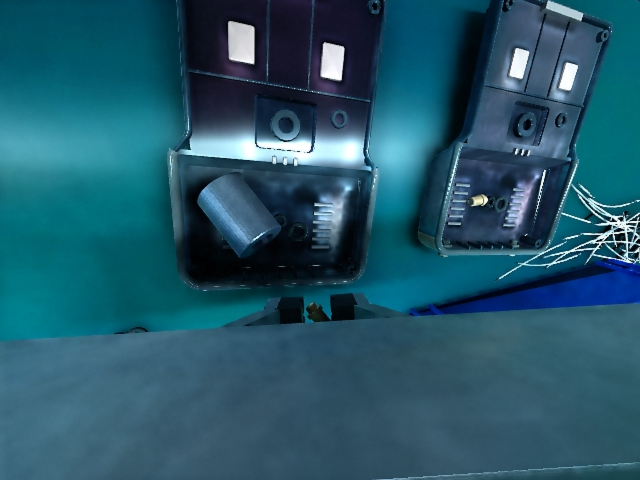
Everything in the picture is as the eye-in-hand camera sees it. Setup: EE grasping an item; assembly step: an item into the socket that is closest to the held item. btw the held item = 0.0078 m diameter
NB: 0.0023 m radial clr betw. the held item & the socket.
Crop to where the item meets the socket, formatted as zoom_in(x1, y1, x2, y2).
zoom_in(220, 200, 370, 350)
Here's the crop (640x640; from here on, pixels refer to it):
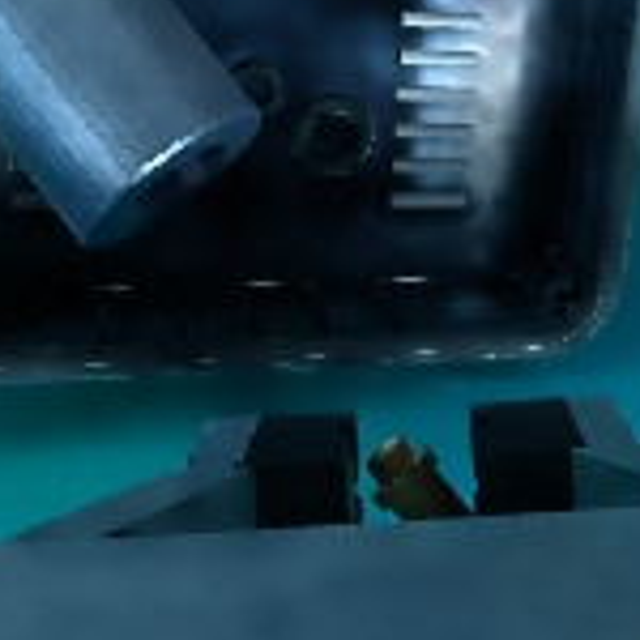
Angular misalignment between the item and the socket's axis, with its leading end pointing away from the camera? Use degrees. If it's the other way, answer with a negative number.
-2.4
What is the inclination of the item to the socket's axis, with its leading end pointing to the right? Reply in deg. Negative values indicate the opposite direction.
-1.2
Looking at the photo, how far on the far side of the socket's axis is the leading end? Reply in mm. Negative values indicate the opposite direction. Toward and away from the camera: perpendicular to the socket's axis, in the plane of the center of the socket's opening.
5
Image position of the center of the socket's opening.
(176, 181)
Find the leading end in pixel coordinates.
(380, 448)
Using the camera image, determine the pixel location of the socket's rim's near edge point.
(168, 170)
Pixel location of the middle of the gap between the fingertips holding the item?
(416, 472)
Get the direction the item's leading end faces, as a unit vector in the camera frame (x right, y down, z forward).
[-0.64, -0.77, 0.03]
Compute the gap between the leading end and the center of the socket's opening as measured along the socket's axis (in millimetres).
34
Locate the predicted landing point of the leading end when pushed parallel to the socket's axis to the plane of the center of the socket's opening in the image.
(178, 192)
